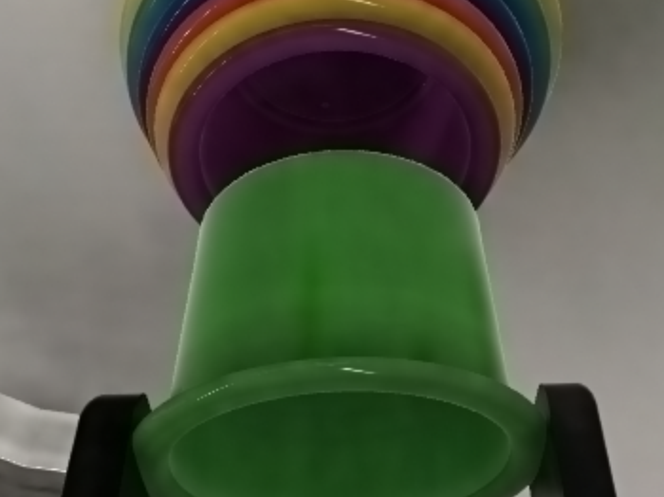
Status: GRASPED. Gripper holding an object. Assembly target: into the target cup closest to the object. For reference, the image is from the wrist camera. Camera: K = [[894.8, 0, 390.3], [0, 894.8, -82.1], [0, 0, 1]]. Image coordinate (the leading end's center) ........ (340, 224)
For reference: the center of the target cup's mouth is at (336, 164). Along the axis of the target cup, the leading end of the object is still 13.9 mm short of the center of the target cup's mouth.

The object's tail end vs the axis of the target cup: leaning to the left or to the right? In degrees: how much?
1 deg left
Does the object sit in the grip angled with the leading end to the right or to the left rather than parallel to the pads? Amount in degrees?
0 deg
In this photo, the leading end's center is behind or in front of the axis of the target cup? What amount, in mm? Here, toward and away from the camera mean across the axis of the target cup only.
0.2 mm in front
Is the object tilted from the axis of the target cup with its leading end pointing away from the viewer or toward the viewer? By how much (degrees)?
10 deg toward
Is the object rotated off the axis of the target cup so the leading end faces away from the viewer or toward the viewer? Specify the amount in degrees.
10 deg toward
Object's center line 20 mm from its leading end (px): (341, 346)
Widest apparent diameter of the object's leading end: 263 px
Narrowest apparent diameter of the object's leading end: 150 px
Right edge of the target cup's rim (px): (475, 160)
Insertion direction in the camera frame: [-0.06, -0.48, 0.88]
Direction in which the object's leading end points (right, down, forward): [-0.05, -0.62, 0.78]
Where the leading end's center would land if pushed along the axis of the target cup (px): (339, 163)
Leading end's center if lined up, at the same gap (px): (337, 225)
